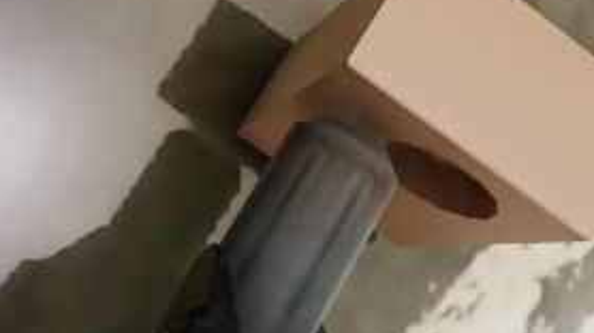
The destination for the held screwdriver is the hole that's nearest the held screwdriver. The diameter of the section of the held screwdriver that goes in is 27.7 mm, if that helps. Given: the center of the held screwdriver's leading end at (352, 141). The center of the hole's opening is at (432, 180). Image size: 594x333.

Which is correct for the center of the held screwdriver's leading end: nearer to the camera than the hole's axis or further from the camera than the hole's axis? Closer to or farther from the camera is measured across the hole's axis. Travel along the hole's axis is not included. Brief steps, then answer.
Leading end at (352, 141), hole at (432, 180)
Gap along the axis ≈ 2.6 mm
Pushed straight in, it lands at (358, 131)
Its miss has a component of 5.9 px nearer to the camera
Scale that way ≈ 1.48 px/mm
Offset = 5.9 / 1.48 = 4.0 mm
So: nearer

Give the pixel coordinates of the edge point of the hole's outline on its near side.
(448, 160)

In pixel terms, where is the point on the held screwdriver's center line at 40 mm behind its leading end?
(261, 292)

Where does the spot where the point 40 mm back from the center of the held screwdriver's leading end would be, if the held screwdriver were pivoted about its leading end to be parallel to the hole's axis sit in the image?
(261, 292)
